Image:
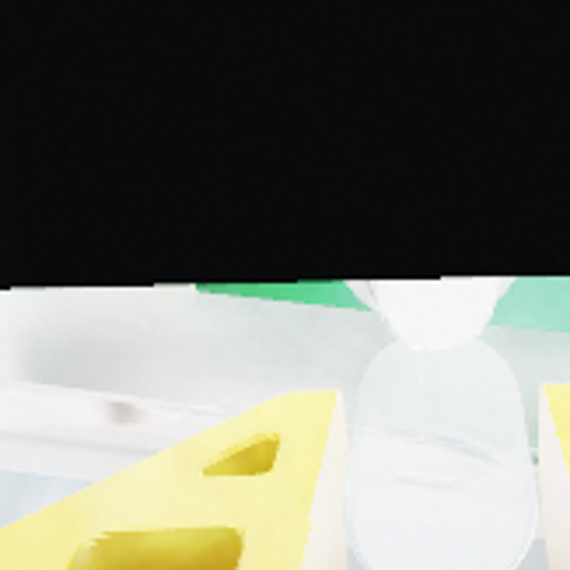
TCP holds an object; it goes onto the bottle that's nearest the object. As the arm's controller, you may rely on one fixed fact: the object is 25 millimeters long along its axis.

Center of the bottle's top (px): (436, 298)
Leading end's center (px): (438, 410)
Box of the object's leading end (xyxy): [354, 330, 521, 489]
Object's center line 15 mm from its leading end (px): (439, 470)
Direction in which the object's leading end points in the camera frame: [-0.02, -0.16, 0.99]
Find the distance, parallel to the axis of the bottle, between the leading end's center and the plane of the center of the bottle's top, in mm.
Can't tell exactly from nearly end-on: roughly 4 to 20 mm. A look from the side would settle it.
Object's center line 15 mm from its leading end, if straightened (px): (439, 462)
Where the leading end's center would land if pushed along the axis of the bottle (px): (436, 368)
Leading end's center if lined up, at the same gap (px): (437, 332)
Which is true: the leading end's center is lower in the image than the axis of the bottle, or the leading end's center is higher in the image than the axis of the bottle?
Lower
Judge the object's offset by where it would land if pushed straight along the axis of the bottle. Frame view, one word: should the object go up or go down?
up
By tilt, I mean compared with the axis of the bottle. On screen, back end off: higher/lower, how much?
Lower, 2.8°
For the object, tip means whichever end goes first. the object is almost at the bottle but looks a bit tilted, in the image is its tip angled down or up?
its tip is angled up.
